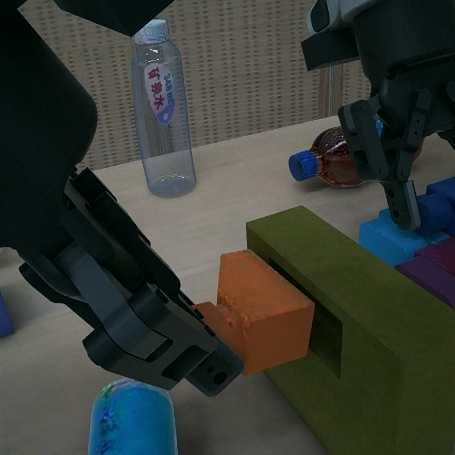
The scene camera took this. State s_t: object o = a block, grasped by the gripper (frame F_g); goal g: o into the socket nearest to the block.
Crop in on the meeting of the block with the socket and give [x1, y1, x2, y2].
[140, 180, 380, 420]
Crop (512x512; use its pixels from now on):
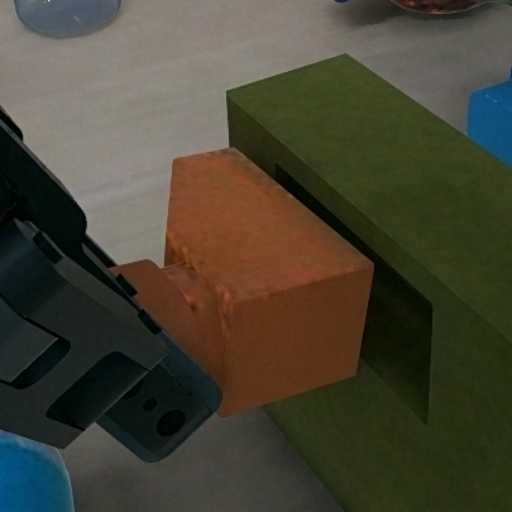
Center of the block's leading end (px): (292,254)
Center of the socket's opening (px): (346,286)
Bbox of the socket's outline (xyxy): [274, 161, 433, 427]
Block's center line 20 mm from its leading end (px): (223,271)
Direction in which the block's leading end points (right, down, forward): [0.87, -0.15, 0.47]
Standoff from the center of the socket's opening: 4.9 mm
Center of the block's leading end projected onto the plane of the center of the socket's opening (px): (309,247)
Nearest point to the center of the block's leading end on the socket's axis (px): (329,293)
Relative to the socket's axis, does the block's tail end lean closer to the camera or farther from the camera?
Closer
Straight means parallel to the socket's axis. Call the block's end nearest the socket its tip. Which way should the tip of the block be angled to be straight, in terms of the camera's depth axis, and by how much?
Toward the camera, 8°
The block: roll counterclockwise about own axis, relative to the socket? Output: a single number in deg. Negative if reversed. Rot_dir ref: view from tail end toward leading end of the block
0
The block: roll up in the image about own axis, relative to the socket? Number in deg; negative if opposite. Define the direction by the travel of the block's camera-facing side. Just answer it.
0
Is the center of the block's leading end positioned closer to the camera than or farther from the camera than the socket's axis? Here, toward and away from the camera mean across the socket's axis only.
Farther
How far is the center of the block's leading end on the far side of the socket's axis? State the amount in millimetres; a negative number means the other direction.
11.5
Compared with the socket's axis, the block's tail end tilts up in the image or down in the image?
Up
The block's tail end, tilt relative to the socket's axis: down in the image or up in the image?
Up
